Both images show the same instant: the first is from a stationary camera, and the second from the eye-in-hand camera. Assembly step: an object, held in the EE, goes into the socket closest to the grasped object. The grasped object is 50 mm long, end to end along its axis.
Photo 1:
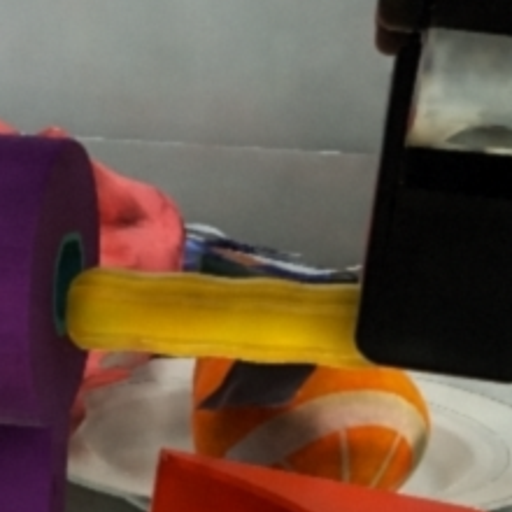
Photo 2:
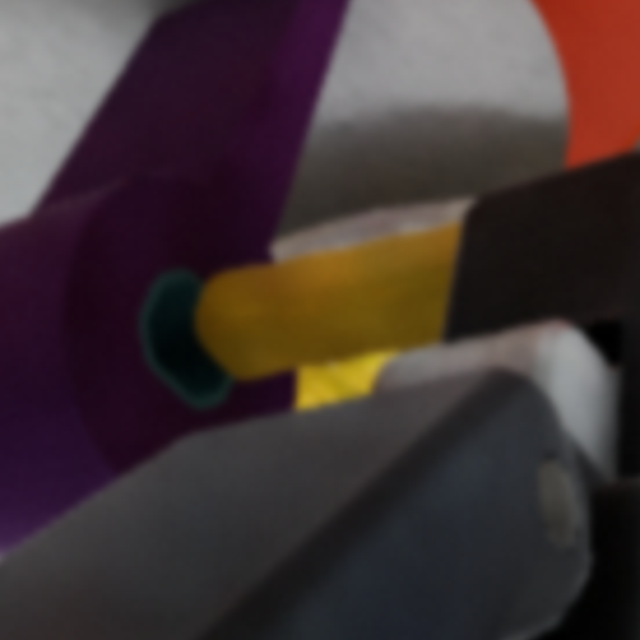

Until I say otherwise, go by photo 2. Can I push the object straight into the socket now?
No. Tilt the object's tail end 3 deg up in the image, pivoting on its leading end. Shift the object 3.5 mm toward the camera. Then slide it straight in.
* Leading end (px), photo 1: (75, 305)
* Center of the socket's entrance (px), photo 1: (69, 282)
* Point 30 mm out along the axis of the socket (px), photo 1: (288, 298)
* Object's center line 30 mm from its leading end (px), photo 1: (297, 321)
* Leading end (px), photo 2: (220, 328)
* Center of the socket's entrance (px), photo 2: (192, 338)
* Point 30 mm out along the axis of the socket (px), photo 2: (403, 281)
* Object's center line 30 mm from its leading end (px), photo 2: (439, 284)
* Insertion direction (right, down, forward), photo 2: [-0.83, 0.31, 0.46]
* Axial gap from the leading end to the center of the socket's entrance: 1.5 mm
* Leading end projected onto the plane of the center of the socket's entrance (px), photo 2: (211, 331)
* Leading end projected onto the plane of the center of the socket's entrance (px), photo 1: (64, 304)
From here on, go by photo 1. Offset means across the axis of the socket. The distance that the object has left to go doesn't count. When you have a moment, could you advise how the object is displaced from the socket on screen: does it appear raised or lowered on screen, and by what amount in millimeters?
Lowered, 3.0 mm
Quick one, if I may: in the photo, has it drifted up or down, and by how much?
Down, 3.0 mm
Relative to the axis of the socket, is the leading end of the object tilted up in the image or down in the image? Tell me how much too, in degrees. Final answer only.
0 deg
